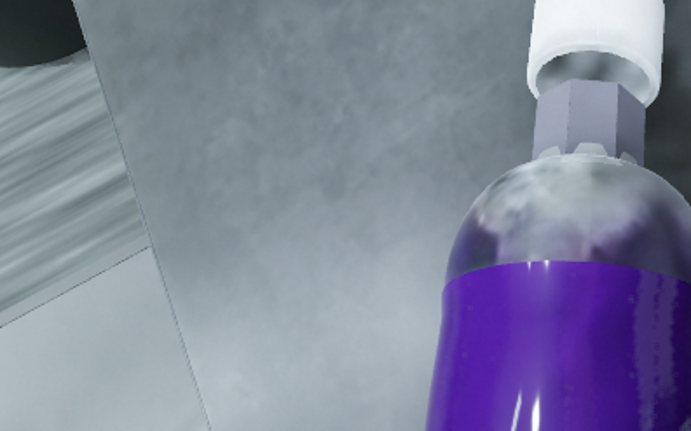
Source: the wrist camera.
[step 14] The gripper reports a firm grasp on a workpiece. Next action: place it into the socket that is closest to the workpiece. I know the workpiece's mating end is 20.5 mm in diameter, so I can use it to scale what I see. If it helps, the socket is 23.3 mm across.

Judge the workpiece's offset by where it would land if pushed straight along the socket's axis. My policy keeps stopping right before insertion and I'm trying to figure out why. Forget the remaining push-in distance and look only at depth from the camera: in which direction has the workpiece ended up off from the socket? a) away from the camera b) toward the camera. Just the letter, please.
b
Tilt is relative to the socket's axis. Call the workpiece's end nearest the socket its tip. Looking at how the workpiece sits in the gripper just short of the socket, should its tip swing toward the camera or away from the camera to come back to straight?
Its tip should swing 4° toward the camera.
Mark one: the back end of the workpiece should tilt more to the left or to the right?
left
